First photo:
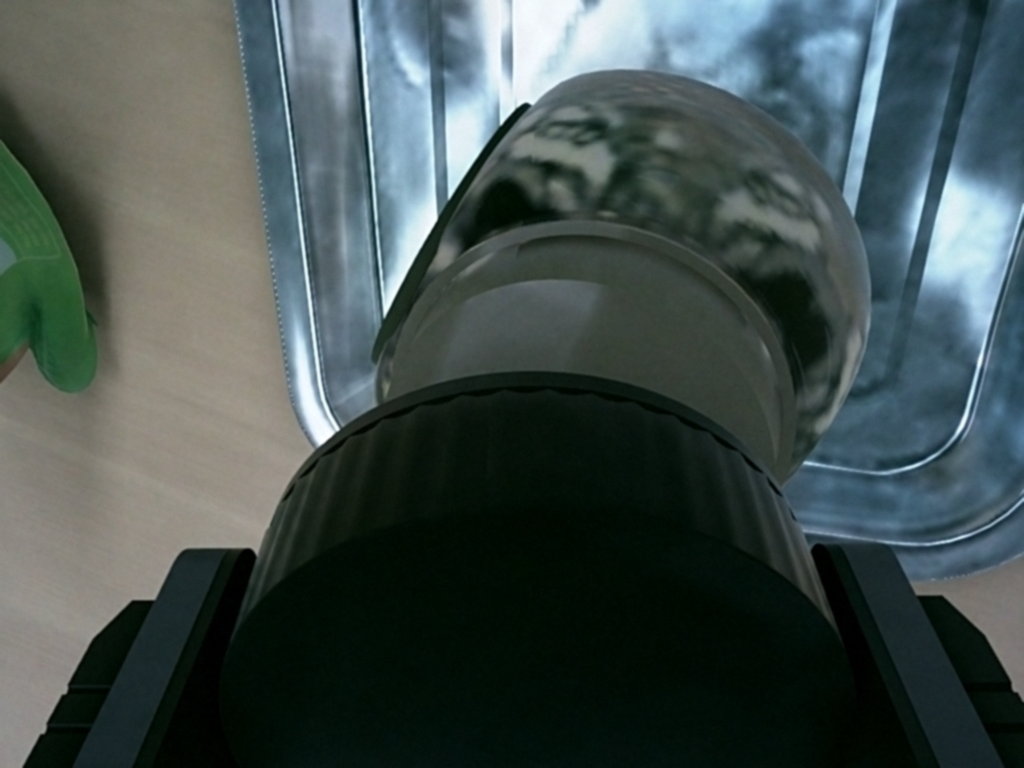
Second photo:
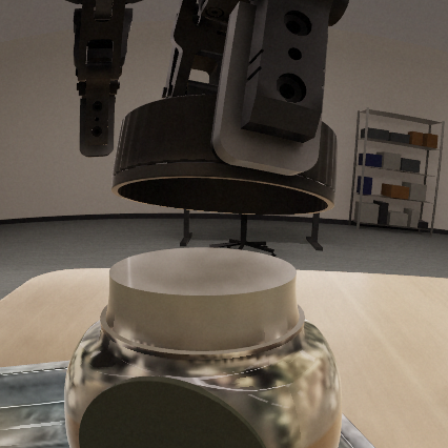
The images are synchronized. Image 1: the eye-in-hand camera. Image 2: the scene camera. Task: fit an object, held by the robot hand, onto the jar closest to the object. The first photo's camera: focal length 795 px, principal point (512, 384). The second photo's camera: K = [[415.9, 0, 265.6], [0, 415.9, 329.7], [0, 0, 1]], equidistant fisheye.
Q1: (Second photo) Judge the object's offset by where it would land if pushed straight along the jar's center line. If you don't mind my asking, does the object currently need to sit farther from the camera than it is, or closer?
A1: closer
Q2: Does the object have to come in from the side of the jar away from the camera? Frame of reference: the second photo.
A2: Yes
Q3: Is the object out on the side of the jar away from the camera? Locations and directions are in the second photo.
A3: Yes
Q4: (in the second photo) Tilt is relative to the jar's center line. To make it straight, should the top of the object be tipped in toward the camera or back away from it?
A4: It should be tipped 14 degrees in toward the camera.
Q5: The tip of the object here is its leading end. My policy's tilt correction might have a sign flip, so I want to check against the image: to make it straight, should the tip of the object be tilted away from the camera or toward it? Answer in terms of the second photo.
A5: The tip should be tilted away from the camera.
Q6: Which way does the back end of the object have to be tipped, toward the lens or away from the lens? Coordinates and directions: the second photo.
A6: Toward the lens
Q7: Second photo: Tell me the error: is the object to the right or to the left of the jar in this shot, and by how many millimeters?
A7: To the right, 5.3 millimeters
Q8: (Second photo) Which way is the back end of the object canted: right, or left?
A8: It's canted right.
